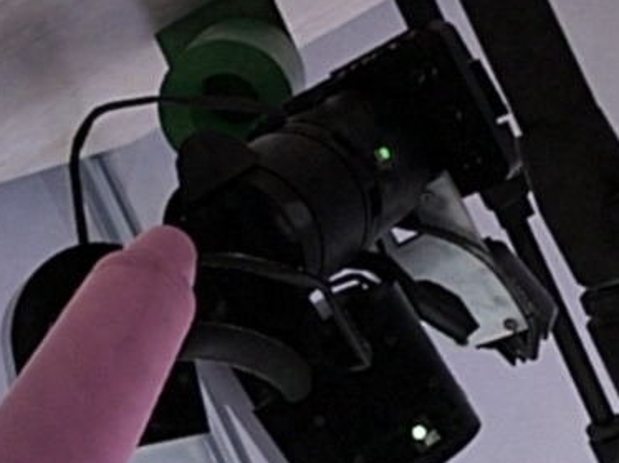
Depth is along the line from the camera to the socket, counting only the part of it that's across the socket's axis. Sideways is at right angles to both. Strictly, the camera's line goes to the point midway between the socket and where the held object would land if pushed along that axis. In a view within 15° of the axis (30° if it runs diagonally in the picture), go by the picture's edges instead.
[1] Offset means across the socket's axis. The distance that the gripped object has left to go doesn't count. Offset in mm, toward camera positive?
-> 16.5 mm
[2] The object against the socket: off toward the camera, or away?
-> toward the camera
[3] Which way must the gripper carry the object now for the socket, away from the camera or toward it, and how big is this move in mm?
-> Away from the camera, 16.5 mm.
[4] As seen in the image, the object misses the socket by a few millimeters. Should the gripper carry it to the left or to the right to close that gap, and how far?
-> To the left, 8.2 mm
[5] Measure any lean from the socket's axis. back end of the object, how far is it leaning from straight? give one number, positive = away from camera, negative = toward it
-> +10°
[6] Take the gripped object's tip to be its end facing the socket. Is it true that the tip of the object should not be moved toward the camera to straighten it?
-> Yes
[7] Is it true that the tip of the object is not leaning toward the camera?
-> No
